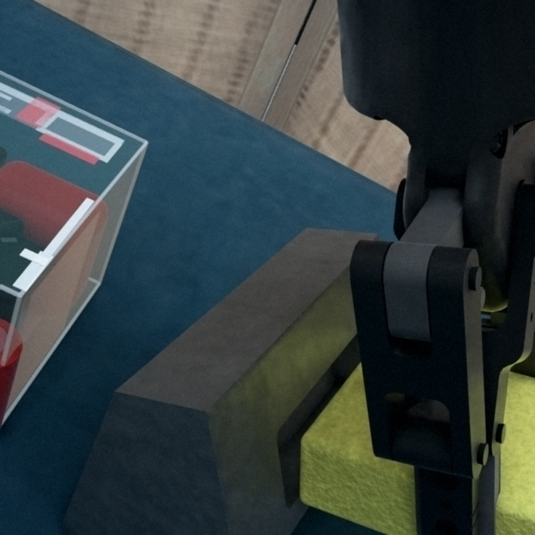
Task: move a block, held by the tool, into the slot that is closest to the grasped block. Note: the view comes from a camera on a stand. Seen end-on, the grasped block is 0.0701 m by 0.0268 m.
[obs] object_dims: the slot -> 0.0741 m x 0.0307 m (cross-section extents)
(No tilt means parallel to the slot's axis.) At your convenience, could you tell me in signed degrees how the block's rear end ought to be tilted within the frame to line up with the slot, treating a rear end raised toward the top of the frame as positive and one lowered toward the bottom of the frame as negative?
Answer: +6°
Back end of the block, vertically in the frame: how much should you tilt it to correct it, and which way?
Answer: 6°, up
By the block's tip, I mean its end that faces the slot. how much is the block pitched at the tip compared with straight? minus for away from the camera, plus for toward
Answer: +5°
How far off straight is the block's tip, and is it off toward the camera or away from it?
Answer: 5°, toward the camera
